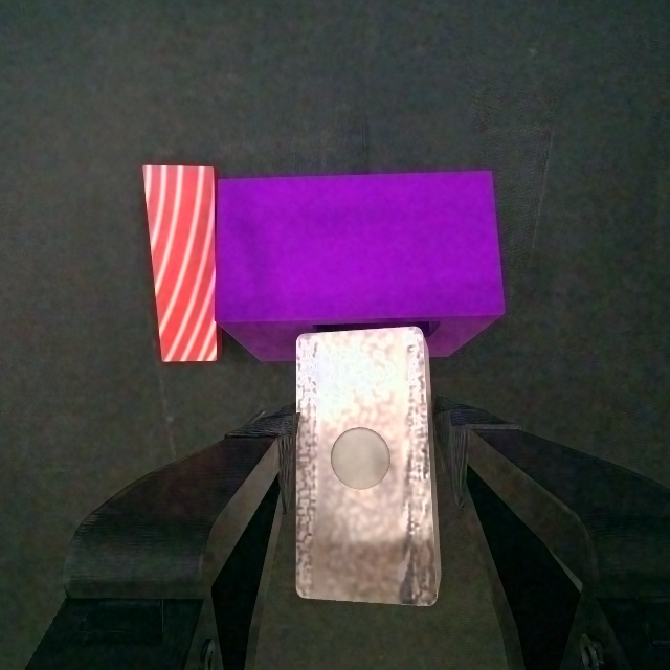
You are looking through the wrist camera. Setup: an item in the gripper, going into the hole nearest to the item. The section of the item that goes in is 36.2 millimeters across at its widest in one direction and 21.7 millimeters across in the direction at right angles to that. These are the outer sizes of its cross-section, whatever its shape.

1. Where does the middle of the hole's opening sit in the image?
[375, 331]

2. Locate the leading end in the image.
[364, 337]

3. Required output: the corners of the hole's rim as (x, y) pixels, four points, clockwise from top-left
[311, 324], [443, 321], [430, 336], [316, 339]

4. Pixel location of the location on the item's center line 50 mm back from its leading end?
[368, 512]

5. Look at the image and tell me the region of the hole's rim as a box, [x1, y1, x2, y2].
[311, 321, 443, 339]

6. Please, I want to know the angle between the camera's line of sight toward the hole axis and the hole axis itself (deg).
78 degrees

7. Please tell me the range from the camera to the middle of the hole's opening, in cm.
14.9 cm

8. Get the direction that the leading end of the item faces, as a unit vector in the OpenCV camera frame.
[-0.01, -0.97, 0.22]

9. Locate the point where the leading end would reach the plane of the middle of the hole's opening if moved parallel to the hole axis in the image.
[364, 331]

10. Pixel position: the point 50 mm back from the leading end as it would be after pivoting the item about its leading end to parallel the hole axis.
[371, 512]

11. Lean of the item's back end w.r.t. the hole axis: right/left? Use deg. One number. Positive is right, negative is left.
-1

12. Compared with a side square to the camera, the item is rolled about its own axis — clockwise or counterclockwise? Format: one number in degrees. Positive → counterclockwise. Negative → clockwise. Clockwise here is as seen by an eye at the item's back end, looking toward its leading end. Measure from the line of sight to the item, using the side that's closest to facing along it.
+11

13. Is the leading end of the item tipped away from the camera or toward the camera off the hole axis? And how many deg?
away, 1 degree

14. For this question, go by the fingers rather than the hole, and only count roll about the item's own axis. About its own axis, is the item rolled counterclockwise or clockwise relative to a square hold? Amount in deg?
counterclockwise, 14 degrees

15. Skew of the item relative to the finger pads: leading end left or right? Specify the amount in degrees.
0 degrees

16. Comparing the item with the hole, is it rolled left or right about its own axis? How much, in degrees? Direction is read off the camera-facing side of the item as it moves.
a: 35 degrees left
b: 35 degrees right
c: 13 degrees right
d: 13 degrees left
d

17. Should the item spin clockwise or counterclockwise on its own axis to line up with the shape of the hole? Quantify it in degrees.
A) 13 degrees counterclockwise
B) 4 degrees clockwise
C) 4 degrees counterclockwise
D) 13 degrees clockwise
D
